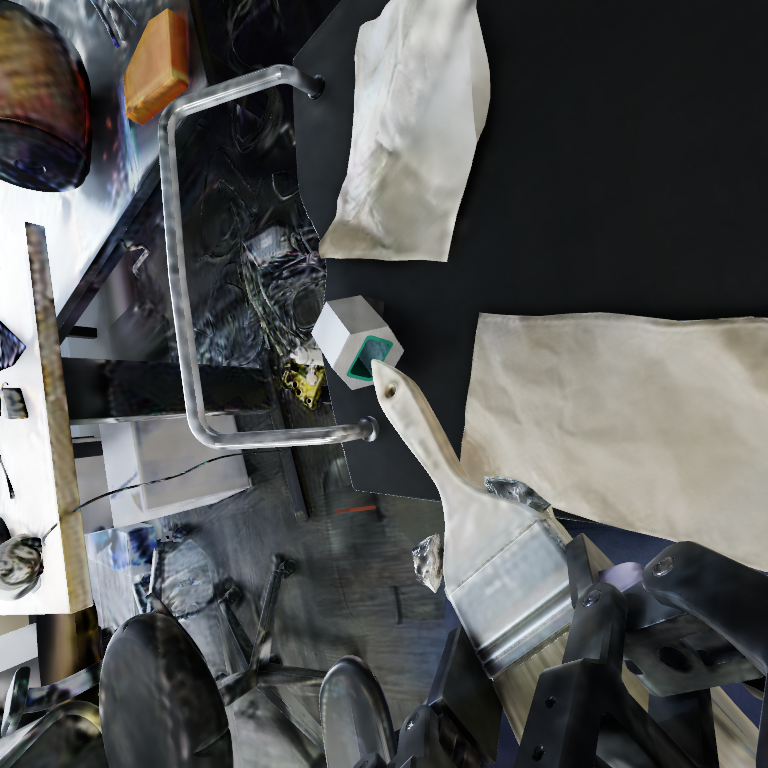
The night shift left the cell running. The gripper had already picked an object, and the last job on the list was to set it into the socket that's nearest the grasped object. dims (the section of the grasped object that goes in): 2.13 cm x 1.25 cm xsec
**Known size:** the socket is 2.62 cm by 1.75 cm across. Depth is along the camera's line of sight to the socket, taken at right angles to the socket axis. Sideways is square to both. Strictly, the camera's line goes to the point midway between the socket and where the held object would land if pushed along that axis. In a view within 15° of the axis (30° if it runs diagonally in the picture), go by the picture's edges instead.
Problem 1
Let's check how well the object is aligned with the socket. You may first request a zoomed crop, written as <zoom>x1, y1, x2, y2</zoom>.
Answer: <zoom>340, 300, 500, 460</zoom>
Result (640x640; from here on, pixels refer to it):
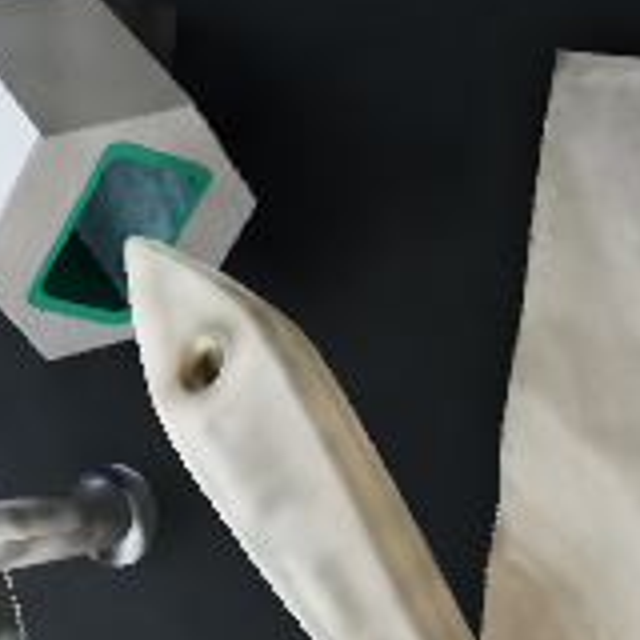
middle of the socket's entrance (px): (119, 237)
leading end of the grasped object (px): (154, 251)
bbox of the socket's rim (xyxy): [36, 152, 202, 315]
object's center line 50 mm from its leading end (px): (298, 477)
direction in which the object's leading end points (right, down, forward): [-0.38, -0.61, 0.69]
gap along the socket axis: 12.1 mm
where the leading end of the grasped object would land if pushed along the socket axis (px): (122, 209)
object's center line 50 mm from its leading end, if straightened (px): (315, 461)
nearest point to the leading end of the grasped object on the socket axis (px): (150, 279)

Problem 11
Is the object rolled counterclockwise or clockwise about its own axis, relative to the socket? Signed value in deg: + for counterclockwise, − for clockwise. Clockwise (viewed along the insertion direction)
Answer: -10

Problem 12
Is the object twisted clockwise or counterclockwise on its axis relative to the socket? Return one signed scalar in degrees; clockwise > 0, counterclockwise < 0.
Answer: 10

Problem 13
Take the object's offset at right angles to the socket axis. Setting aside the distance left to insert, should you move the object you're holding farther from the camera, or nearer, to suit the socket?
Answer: Farther

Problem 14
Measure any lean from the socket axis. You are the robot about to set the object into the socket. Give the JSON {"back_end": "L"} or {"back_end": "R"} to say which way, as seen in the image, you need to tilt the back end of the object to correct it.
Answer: {"back_end": "R"}

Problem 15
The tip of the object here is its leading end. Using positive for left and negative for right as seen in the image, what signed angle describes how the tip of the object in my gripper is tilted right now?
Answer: -3°
